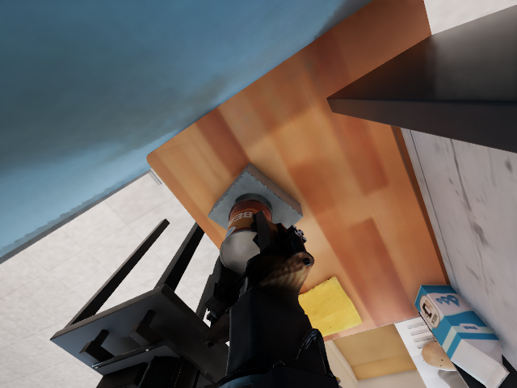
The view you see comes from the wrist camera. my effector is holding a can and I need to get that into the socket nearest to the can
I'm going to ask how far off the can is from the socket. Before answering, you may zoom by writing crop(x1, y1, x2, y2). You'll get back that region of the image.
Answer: crop(190, 160, 300, 270)
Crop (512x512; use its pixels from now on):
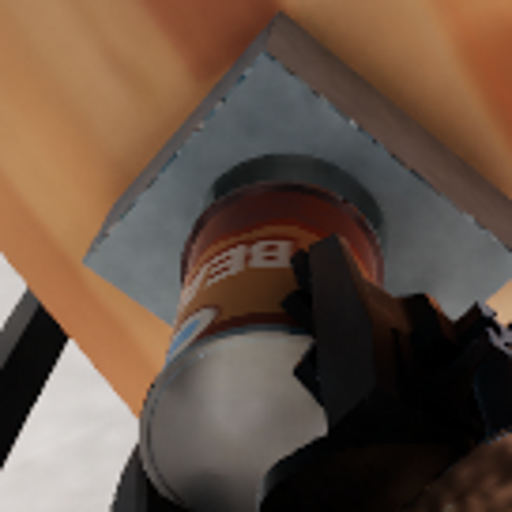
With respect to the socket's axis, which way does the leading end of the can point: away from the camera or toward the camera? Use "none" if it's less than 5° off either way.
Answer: none
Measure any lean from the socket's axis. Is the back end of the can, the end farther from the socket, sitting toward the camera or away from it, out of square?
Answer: Toward the camera
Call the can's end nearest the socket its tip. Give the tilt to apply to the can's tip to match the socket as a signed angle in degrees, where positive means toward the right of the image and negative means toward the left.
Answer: +4°
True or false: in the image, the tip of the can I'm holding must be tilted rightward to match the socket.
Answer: True
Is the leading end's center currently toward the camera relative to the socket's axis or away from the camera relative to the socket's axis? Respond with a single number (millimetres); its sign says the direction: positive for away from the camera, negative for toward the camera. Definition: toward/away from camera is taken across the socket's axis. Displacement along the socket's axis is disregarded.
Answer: 0.3
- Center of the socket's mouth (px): (290, 241)
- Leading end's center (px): (282, 271)
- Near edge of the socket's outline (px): (307, 155)
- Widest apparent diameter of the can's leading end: 202 px
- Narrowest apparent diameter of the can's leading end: 175 px
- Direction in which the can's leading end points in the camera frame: [0.00, -0.40, 0.91]
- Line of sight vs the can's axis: 30°
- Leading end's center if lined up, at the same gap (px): (284, 270)
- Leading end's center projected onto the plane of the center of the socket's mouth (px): (288, 242)
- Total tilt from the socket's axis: 5°
